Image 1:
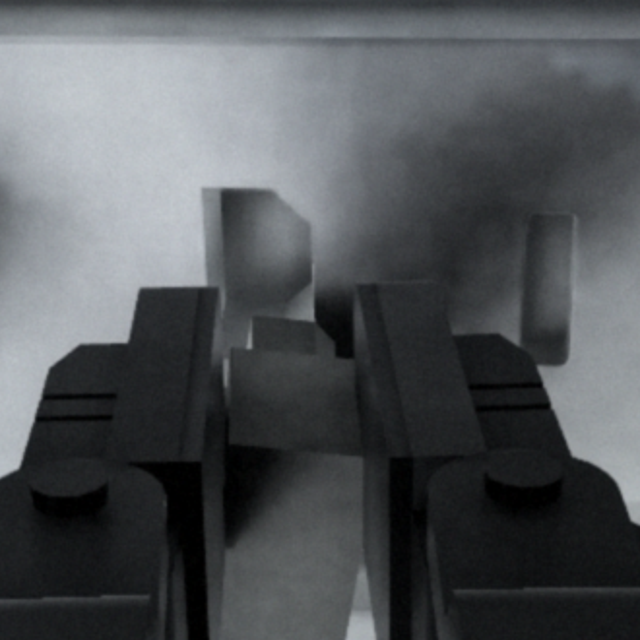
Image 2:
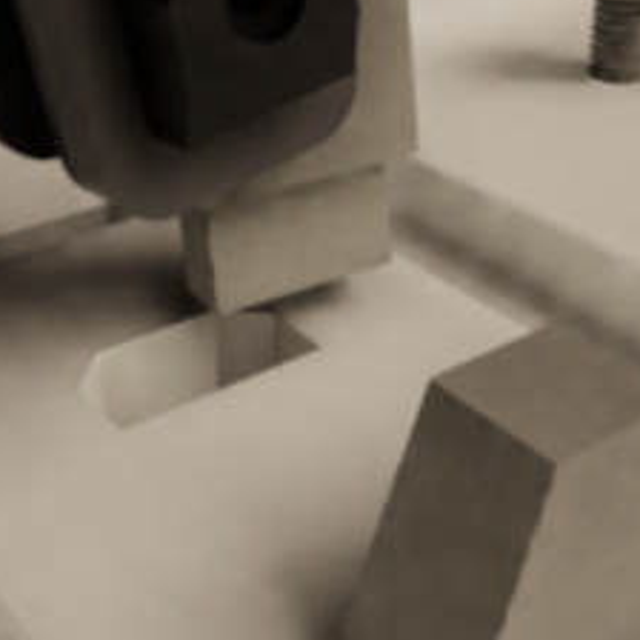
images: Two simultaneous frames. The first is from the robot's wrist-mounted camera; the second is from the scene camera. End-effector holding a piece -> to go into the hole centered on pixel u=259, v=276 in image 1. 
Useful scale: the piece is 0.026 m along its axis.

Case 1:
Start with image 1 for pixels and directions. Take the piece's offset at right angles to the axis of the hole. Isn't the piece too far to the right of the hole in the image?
Yes
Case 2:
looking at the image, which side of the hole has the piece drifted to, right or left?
right
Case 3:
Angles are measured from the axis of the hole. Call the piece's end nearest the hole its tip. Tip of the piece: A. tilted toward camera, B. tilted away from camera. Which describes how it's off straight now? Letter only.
B
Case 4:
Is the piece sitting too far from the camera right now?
Yes
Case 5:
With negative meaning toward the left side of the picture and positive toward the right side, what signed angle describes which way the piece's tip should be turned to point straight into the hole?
+6°
